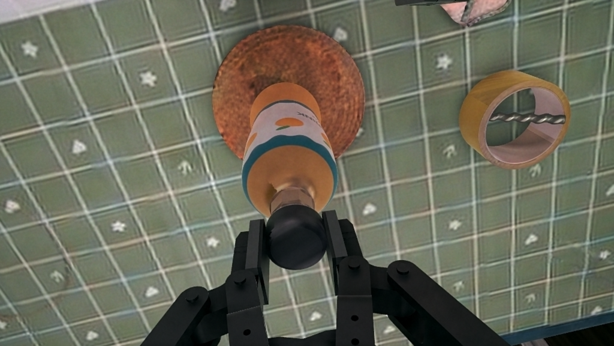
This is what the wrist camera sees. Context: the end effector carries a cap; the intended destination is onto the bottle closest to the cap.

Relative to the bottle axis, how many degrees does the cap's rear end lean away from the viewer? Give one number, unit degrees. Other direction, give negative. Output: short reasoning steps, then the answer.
If it were straight, the cap would be seen about 33° from end-on
It's seen about 37° from end-on
Its rear end leans 37 - 33 = 4° away from the viewer, so its leading end points toward the viewer
Answer: 4
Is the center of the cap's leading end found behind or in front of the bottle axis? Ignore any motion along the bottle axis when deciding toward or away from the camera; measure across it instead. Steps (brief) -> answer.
Leading end at (294, 226), bottle at (293, 218)
Gap along the axis ≈ 12.4 mm
Pushed straight on, it lands at (293, 213)
Its miss has a component of 4.8 px toward the viewer
Scale that way ≈ 1.57 px/mm
Offset = 4.8 / 1.57 = 3.1 mm
Answer: In front
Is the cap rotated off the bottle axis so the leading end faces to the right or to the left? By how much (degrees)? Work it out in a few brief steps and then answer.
Leading end at (294, 226)
10 mm back along its center line: (295, 238)
If it were straight, that would be at (295, 237)
The difference has a component of 0.2 px to the left
At about 2.03 px/mm, that's 0.2 / 2.03 = 0.1 mm
Its rear end leans asin(0.1 / 10) = 1° that way, so its leading end points to the right
Answer: 1 degree right
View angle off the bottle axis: 32 degrees
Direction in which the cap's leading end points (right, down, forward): [-0.07, -0.49, 0.87]
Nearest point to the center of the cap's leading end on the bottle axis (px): (294, 231)
